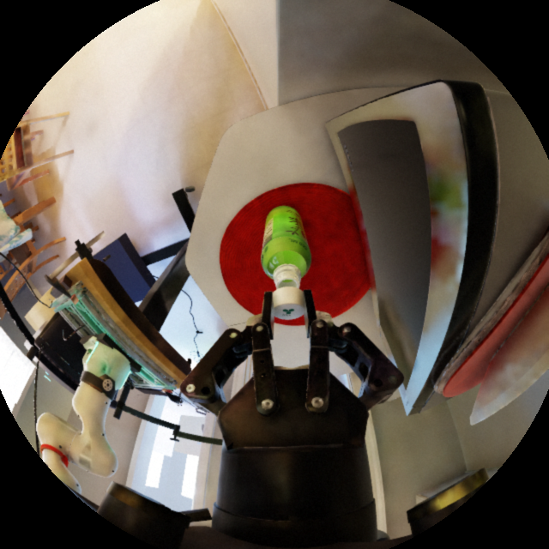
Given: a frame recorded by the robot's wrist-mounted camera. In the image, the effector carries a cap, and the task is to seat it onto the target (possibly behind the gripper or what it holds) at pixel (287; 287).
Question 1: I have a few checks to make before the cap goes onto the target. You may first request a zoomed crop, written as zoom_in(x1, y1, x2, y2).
zoom_in(220, 220, 330, 330)
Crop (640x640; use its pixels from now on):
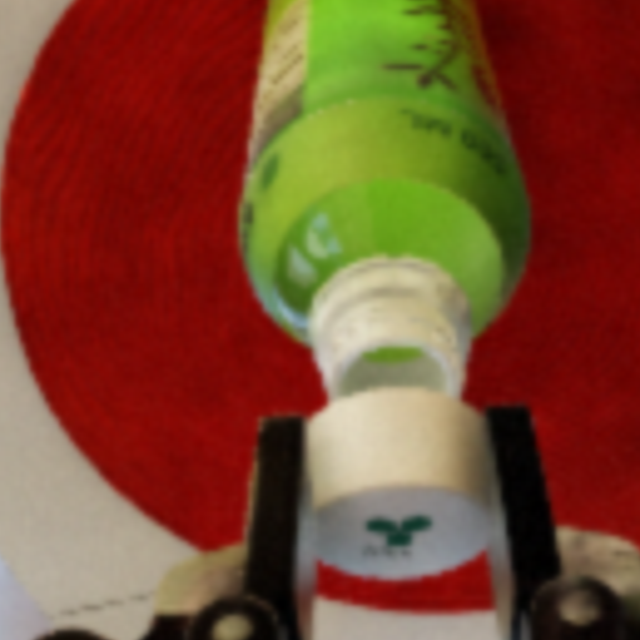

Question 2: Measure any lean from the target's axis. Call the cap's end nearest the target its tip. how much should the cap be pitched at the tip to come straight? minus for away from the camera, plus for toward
-15.4°

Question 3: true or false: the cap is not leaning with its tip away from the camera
true

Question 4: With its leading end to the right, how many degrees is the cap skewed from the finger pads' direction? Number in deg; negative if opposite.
0.1

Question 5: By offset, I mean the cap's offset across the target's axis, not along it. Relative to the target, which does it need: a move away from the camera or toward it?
away

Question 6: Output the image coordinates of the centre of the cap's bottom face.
(395, 440)

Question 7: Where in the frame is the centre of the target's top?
(394, 390)

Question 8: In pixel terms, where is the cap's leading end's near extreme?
(391, 383)

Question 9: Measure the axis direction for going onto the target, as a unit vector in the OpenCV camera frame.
[0.02, -0.57, 0.82]

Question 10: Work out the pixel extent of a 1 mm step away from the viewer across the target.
4.2

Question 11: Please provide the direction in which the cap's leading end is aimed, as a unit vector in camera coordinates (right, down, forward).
[0.00, -0.77, 0.64]

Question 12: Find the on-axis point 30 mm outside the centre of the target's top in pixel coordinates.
(401, 503)

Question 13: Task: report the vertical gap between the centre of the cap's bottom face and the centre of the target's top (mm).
31

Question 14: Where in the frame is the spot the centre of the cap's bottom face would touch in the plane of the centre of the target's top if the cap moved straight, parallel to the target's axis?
(388, 326)
